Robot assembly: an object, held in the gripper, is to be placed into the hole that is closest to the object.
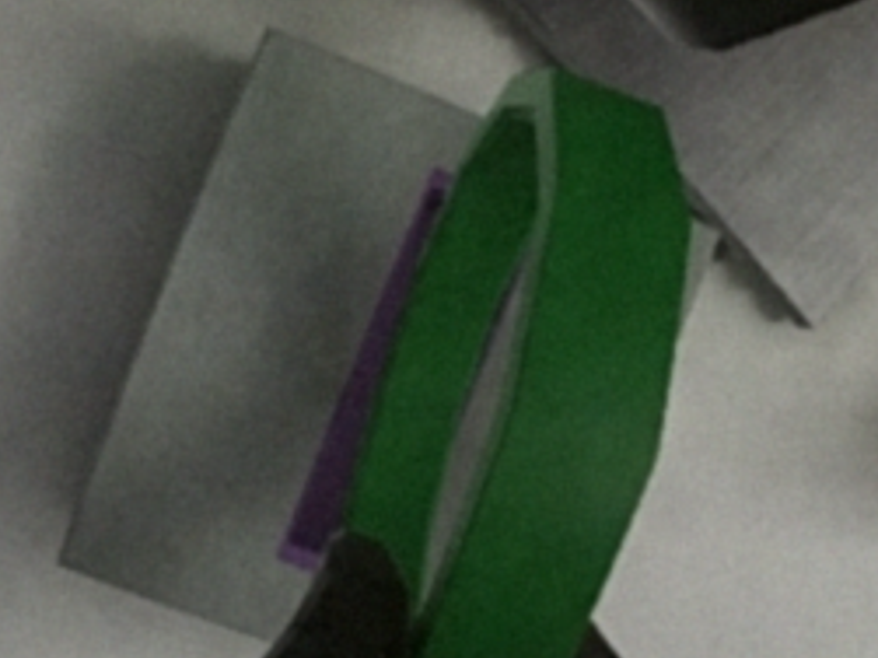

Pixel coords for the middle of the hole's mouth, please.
(410, 386)
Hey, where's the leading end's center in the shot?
(434, 342)
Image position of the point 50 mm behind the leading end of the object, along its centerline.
(491, 456)
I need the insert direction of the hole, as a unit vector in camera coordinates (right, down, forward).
[-0.13, -0.10, 0.99]
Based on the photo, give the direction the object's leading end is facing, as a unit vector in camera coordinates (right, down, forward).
[-0.04, -0.24, 0.97]
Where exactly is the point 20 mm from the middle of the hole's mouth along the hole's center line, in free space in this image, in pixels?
(436, 404)
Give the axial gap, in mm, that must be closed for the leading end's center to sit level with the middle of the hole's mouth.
Hard to tell from nearly end-on: probably 13 to 30 mm. A look from the side would settle it.
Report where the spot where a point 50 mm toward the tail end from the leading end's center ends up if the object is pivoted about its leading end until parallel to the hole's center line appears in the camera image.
(539, 385)
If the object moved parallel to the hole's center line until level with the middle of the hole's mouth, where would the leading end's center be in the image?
(415, 334)
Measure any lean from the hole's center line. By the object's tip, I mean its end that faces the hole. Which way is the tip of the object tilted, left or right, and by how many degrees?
Right, 5 degrees
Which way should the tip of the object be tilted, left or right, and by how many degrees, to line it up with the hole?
Left, 5 degrees
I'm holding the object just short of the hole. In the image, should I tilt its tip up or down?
Down
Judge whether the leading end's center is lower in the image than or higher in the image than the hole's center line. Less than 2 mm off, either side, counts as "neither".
Higher
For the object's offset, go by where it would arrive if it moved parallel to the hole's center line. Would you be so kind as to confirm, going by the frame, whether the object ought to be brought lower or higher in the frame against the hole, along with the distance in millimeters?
Lower, 8.1 mm
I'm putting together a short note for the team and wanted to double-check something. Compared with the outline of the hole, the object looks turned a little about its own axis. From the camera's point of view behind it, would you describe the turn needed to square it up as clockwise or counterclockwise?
Clockwise
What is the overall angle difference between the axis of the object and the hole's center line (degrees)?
9°
